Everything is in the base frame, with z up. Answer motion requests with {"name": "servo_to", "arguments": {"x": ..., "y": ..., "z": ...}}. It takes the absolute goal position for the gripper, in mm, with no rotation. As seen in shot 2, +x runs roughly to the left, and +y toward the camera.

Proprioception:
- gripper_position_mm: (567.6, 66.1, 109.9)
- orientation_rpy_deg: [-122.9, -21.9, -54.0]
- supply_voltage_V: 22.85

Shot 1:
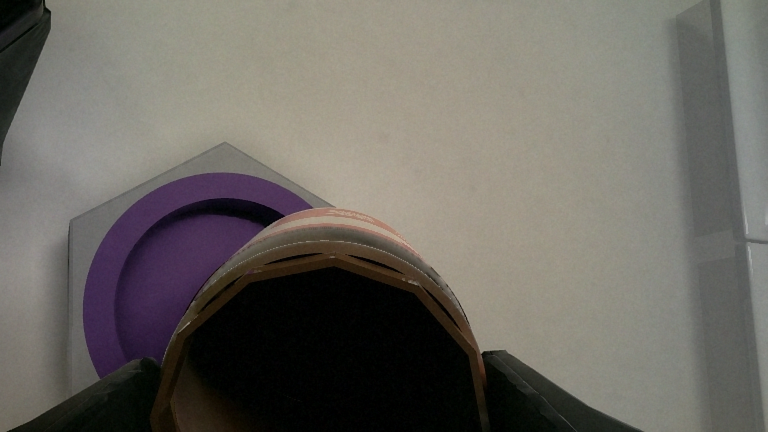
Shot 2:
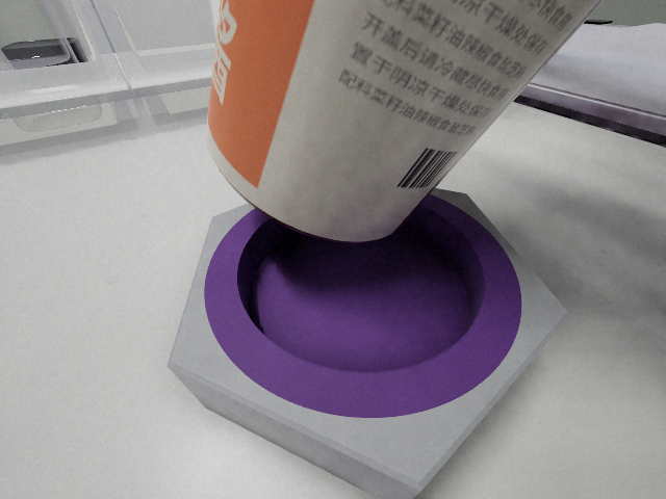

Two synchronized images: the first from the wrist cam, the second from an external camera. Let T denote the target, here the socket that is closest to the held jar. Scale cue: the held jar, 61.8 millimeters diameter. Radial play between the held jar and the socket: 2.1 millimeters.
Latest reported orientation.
[-122.9, -21.9, -54.0]
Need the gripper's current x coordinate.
567.6
